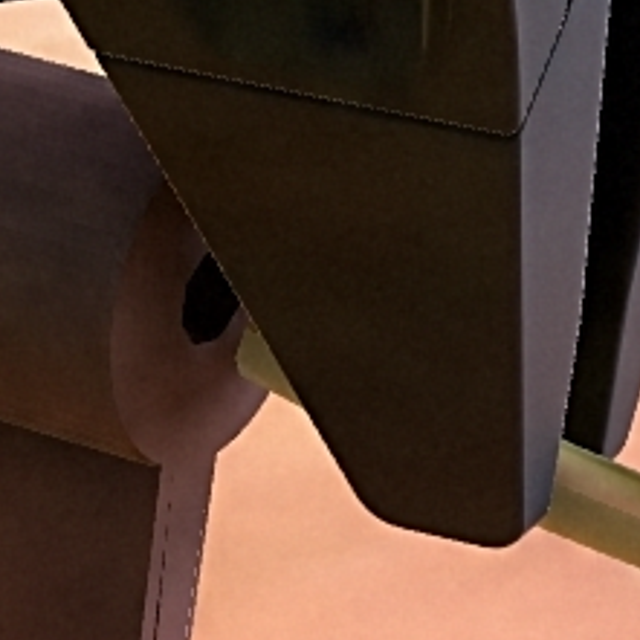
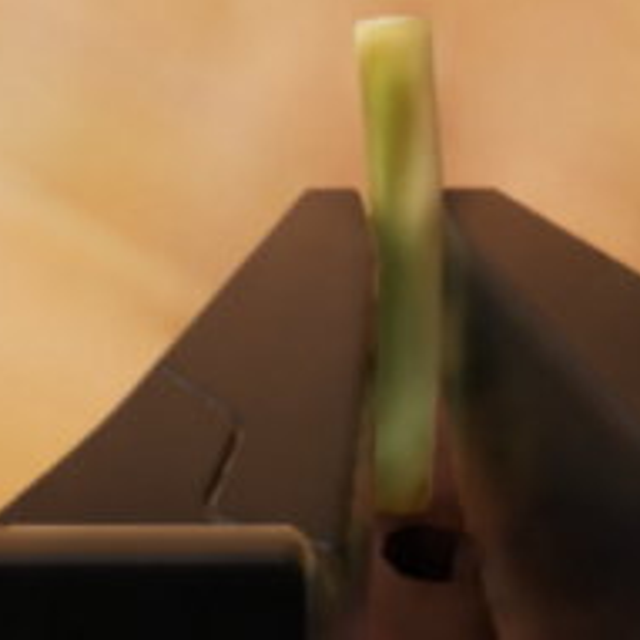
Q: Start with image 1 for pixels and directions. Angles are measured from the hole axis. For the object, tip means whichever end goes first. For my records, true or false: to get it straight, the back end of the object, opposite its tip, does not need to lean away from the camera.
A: True
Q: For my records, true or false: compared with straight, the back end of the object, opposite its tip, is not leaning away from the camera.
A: False
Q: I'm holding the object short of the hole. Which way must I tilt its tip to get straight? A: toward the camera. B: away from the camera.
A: B
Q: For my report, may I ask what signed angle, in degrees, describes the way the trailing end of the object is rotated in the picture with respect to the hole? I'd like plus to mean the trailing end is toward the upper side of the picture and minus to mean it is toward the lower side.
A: -8°
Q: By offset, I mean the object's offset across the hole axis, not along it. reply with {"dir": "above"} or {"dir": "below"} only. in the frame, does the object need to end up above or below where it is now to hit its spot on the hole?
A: {"dir": "above"}
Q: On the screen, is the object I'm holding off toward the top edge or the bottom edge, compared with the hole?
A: bottom
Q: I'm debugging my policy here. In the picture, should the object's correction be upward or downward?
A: Upward
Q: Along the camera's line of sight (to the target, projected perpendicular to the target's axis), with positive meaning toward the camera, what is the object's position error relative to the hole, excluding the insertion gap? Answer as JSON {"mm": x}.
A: {"mm": -3.6}
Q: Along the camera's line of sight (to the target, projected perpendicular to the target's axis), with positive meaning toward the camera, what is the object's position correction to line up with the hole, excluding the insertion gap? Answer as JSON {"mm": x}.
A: {"mm": 3.6}
